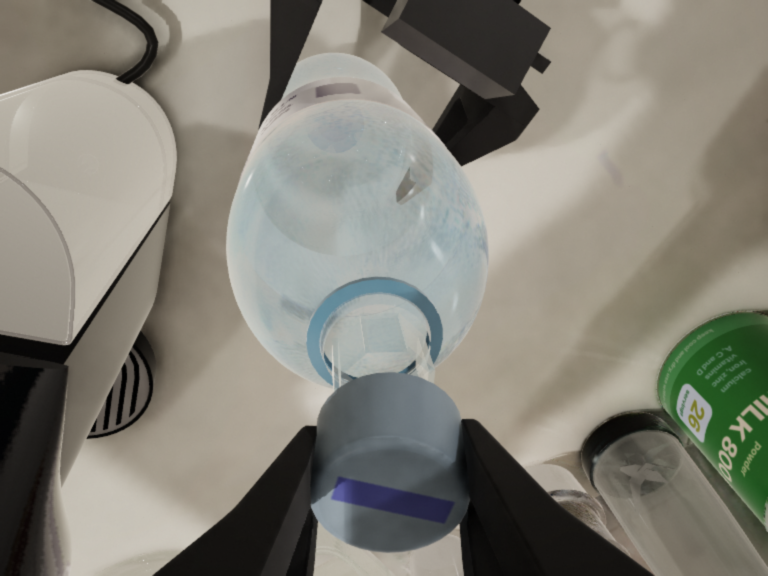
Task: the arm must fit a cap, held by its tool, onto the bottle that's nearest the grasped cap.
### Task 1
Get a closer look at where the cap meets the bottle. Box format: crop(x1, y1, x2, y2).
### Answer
crop(270, 300, 520, 550)
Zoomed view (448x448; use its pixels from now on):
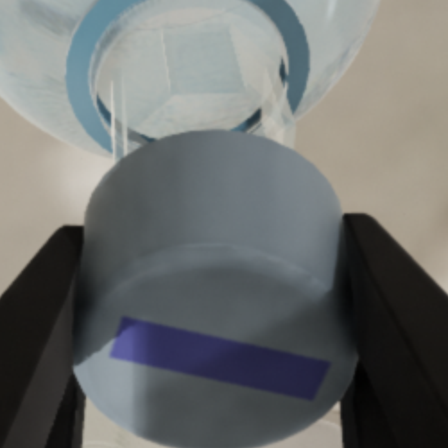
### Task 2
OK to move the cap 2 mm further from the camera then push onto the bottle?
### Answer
No. That move goes the wrong way. Swing the cap's back end 7° to the right, pivoting on its leading end. Move the cap 2 mm nearer to the camera. Then guide it straight on.
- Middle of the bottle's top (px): x=205, y=159
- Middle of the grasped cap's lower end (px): x=213, y=235
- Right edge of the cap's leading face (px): x=344, y=221
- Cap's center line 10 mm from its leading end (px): x=214, y=304
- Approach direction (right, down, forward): [-0.11, -0.45, 0.88]
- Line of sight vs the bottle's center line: 38°
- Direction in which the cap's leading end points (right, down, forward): [0.01, -0.47, 0.88]
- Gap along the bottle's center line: 11 mm
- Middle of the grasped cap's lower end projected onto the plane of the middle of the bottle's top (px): x=202, y=173
